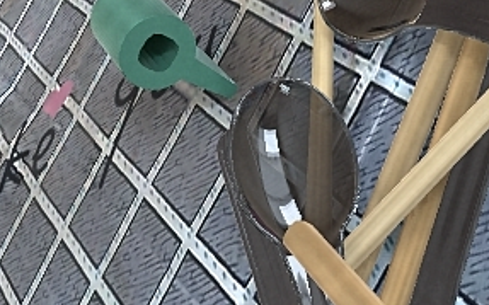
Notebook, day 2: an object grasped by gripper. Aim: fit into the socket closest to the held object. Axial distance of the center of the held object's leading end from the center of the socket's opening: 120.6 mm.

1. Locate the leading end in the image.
(297, 233)
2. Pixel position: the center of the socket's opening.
(158, 53)
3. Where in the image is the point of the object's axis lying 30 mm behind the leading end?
(354, 299)
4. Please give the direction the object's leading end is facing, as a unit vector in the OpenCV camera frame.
[-0.43, -0.33, 0.84]
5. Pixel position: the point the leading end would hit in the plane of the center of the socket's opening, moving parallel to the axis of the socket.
(142, 49)
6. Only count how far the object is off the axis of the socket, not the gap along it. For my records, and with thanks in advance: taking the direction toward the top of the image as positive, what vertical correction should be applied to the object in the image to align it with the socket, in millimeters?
-2.3 mm
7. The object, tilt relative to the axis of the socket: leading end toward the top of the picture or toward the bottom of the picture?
down
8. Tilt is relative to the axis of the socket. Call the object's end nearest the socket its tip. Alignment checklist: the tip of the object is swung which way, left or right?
right
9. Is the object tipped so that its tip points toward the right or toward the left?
Its tip points toward the right.
